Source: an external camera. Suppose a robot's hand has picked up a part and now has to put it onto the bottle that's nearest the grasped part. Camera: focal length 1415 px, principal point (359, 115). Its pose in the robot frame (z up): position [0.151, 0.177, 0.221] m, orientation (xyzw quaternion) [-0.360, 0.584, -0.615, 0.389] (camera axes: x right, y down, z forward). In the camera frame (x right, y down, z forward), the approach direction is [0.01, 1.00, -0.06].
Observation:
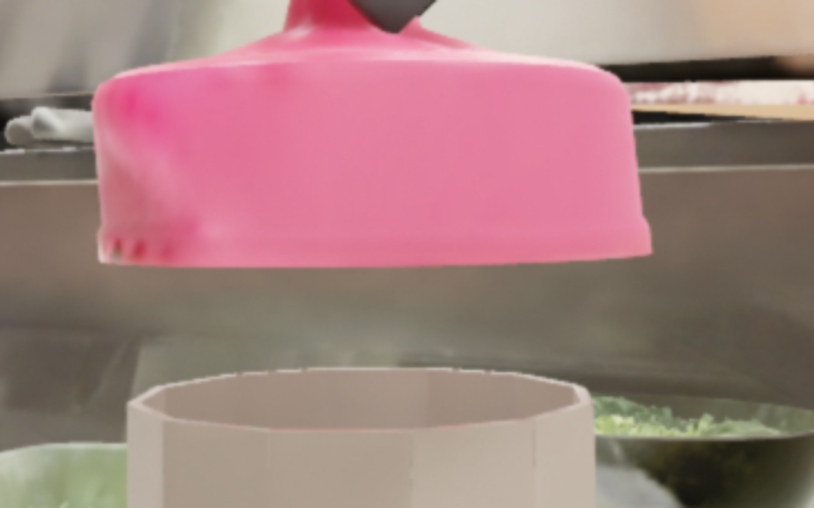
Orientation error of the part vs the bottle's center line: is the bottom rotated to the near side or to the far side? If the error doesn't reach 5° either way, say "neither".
neither
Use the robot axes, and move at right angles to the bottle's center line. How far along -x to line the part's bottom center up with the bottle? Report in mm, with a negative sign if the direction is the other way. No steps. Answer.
-9.5
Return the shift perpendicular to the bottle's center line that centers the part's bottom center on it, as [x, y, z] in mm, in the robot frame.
[9.5, -2.9, 0.0]
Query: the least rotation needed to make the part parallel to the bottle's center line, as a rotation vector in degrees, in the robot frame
[0, 0, 0]
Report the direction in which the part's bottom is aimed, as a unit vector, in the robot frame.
[-0.01, 0.00, -1.00]
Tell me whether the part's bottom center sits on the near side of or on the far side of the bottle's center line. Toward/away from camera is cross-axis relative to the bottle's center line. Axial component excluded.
Near side
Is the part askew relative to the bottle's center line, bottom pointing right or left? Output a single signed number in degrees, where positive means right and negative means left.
0
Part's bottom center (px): (374, 254)
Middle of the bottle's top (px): (361, 394)
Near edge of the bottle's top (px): (361, 431)
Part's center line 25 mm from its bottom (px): (371, 34)
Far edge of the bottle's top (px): (362, 367)
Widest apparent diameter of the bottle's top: 462 px
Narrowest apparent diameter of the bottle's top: 65 px
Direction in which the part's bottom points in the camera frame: [0.02, 1.00, -0.06]
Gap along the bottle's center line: 16.8 mm
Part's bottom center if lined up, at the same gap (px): (360, 251)
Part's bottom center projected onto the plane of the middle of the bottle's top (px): (376, 406)
